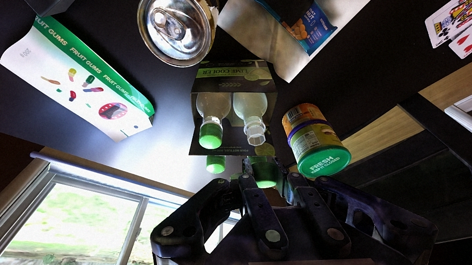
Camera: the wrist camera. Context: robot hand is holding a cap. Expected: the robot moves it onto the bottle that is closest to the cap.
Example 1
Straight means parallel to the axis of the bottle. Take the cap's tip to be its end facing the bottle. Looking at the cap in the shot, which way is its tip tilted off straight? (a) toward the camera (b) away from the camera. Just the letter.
a
